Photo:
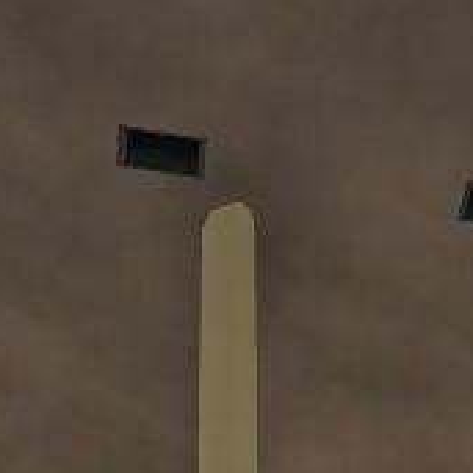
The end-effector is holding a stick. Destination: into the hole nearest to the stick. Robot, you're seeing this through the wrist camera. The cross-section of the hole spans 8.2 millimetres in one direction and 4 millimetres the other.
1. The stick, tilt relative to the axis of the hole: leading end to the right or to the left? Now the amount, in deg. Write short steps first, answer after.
Leading end at (228, 211)
30 mm back along its center line: (228, 417)
If it were straight, that would be at (197, 412)
The difference has a component of 31.6 px to the right
At about 10.33 px/mm, that's 31.6 / 10.33 = 3.1 mm
Its tail end leans asin(3.1 / 30) = 6° that way, so its leading end points to the left
So: 6° left

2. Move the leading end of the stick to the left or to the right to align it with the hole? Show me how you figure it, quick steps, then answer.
Leading end at (228, 211), hole at (161, 152)
Gap along the axis ≈ 8.5 mm
Pushed straight in, it lands at (236, 160)
Its miss has a component of 75.3 px to the right
Scale that way ≈ 9.29 px/mm
Offset = 75.3 / 9.29 = 8.1 mm
So: left

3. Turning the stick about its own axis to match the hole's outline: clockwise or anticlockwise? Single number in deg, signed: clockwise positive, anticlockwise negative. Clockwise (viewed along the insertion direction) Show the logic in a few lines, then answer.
Across its leading end, its midline runs from (207, 218) to (249, 203)
Matched to the hole, that would run from (206, 209) to (250, 212)
So it's rolled about 27° anticlockwise
So: 27

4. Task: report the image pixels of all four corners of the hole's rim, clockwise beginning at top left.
(123, 128), (200, 140), (197, 176), (123, 164)

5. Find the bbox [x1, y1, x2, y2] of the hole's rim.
[123, 128, 200, 176]

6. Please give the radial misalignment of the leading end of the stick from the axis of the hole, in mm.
8.2
